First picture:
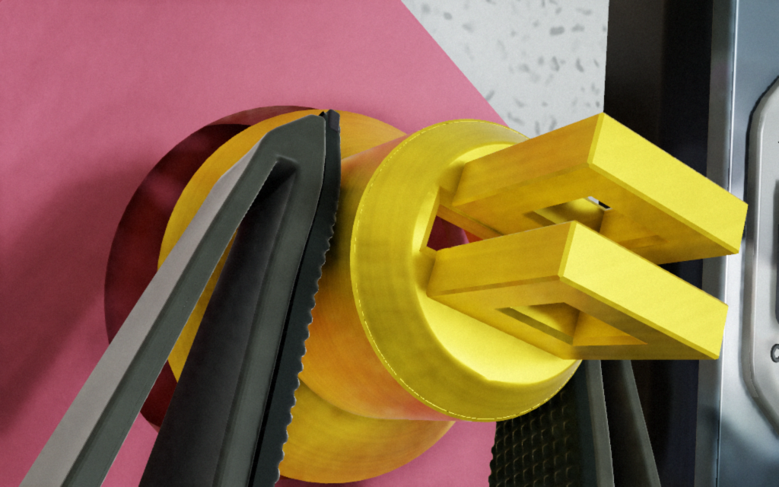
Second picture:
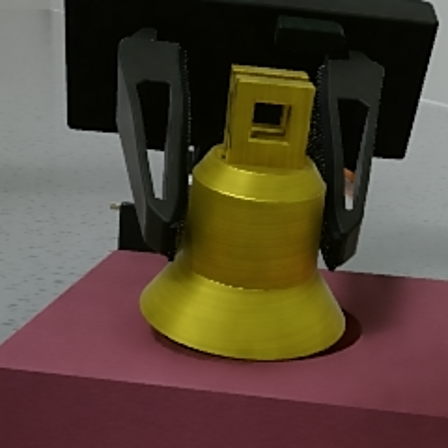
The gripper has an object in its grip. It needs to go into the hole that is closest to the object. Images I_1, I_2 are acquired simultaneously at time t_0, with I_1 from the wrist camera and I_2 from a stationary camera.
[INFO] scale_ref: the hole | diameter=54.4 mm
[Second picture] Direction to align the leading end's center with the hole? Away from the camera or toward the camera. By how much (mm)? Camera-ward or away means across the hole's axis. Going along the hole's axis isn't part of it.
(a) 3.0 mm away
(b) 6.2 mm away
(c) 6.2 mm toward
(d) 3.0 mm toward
a

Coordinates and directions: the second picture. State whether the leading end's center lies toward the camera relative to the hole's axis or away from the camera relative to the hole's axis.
toward

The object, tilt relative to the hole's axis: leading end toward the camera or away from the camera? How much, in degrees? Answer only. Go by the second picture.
away, 7 degrees

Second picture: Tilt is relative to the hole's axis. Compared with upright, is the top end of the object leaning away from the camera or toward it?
toward

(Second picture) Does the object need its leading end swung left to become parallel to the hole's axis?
no
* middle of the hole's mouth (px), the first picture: (297, 292)
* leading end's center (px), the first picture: (343, 291)
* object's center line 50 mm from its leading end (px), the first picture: (576, 252)
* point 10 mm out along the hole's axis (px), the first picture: (326, 298)
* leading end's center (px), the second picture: (243, 309)
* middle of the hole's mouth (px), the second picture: (259, 322)
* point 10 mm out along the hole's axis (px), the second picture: (260, 286)
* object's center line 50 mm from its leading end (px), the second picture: (267, 120)
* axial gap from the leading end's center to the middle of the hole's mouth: 4.5 mm
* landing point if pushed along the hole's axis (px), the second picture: (242, 326)
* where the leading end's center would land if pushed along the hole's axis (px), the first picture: (330, 289)
